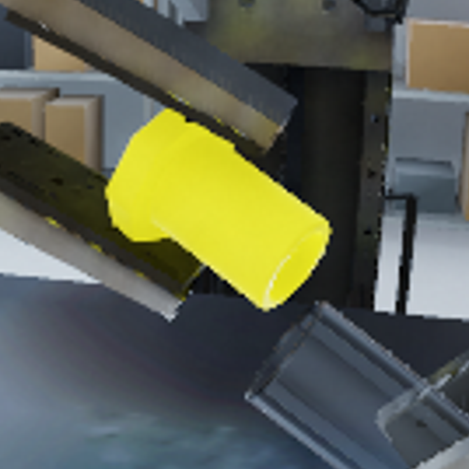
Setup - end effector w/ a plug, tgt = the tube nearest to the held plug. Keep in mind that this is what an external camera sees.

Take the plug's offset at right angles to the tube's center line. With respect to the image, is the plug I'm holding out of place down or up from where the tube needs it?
up
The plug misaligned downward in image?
No
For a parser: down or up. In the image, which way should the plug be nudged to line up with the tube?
down
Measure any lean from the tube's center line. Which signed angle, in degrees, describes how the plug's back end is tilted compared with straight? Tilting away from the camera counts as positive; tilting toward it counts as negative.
+22°
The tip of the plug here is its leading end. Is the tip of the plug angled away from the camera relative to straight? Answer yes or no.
no
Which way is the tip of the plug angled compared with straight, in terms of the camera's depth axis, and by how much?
Toward the camera, 22°
